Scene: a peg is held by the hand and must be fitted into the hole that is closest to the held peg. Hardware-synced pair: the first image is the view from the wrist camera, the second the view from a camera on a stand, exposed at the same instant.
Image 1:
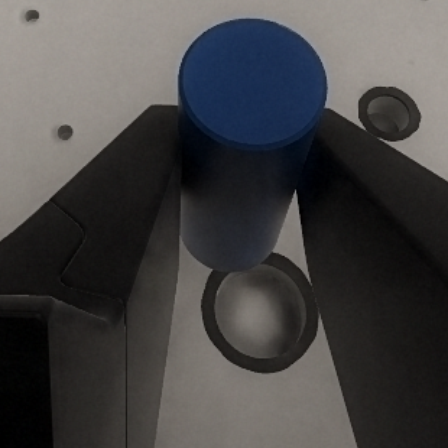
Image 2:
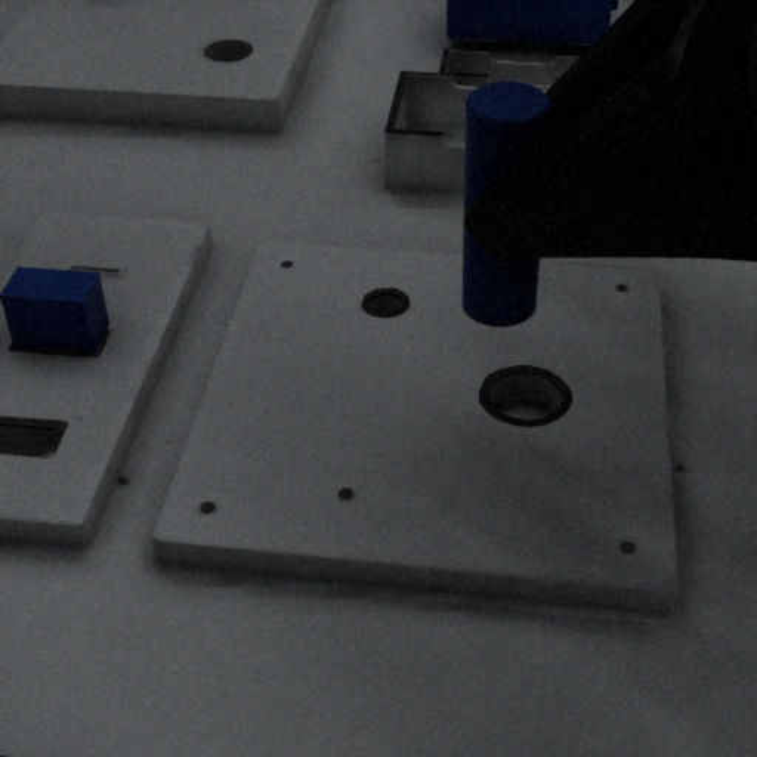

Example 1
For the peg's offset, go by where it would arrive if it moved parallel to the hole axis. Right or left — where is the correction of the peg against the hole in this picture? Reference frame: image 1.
Right
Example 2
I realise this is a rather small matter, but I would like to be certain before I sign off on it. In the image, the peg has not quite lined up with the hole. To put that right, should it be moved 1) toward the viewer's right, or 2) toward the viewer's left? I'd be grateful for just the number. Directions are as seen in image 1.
1
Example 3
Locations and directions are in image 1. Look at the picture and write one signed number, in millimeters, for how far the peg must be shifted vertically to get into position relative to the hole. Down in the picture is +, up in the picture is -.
+7.2 mm
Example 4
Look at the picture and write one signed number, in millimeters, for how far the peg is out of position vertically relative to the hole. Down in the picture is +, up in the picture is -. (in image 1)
-7.2 mm
